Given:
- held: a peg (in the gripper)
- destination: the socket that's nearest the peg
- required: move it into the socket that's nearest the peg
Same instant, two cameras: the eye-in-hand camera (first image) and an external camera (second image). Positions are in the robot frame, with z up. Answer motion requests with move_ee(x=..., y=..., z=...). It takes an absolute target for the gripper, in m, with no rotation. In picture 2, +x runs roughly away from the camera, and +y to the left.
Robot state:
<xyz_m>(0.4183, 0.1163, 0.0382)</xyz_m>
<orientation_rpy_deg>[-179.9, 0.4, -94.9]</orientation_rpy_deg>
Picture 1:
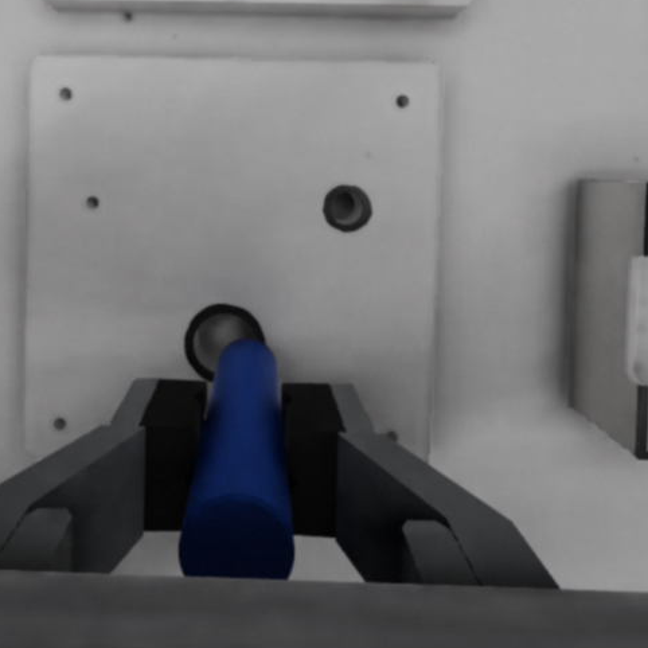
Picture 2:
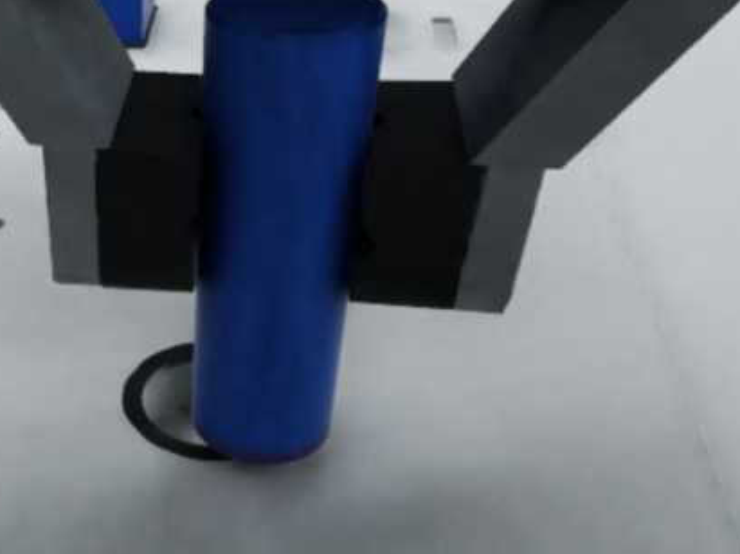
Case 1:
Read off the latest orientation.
[-179.9, 0.4, -94.9]
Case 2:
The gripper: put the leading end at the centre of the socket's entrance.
move_ee(x=0.4239, y=0.1219, z=0.0367)
